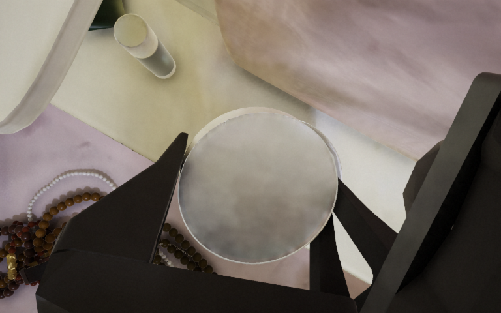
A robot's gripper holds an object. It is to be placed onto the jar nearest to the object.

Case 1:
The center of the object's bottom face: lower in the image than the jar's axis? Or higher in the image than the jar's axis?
higher

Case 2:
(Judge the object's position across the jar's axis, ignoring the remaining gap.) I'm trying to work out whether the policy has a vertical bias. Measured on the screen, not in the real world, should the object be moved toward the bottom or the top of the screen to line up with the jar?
Bottom

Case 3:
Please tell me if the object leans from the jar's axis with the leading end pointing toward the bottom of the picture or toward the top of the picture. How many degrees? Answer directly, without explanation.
up, 13.7 deg

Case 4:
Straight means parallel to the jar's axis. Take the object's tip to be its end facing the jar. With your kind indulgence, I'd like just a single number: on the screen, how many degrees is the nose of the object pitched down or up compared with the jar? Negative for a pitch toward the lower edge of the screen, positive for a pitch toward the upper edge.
+13.7°

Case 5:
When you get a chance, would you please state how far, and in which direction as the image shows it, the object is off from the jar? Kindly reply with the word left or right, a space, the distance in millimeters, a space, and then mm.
left 17.0 mm

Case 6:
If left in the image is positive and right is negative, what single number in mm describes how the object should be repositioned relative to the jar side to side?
-17.0 mm
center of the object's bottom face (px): [254, 179]
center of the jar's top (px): [285, 180]
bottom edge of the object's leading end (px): [251, 245]
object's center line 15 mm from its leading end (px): [260, 192]
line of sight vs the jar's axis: 9.8 deg
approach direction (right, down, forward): [-0.04, -0.03, 1.00]
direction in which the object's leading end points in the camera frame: [-0.15, -0.26, 0.95]
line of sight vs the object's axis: 21.3 deg

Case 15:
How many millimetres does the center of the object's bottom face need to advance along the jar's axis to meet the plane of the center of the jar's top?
Unclear from nearly end-on: roughly 15 to 33 mm. A side view would help.
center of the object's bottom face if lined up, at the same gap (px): [294, 185]
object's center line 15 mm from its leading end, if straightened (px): [256, 183]
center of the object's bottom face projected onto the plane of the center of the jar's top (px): [251, 175]
